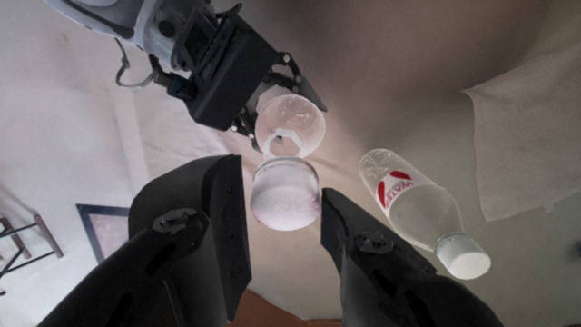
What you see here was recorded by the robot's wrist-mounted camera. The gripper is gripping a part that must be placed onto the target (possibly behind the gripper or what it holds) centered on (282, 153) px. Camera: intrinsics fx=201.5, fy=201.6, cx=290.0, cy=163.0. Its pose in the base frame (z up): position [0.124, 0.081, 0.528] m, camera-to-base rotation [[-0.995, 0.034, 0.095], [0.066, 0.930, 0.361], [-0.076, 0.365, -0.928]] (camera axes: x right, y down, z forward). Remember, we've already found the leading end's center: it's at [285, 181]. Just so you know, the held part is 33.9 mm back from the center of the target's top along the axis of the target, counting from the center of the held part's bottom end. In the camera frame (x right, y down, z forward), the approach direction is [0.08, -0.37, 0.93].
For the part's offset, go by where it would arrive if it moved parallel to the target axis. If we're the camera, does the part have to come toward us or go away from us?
toward us
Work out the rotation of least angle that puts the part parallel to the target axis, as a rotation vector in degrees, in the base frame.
[16, 4, 0]
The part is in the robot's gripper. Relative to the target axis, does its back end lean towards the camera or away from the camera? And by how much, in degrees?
14° away
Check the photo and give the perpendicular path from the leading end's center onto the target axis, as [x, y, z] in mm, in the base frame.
[5.5, -4.5, 0.0]
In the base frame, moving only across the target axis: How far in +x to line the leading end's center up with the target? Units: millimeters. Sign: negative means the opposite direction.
5.5
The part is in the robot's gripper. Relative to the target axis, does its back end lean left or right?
Right
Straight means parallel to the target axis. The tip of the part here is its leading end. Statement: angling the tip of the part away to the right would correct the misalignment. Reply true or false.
true
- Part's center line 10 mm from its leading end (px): [285, 195]
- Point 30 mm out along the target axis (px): [275, 171]
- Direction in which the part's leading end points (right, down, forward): [-0.01, -0.61, 0.79]
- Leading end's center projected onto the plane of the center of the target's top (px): [290, 159]
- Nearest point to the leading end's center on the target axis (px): [274, 174]
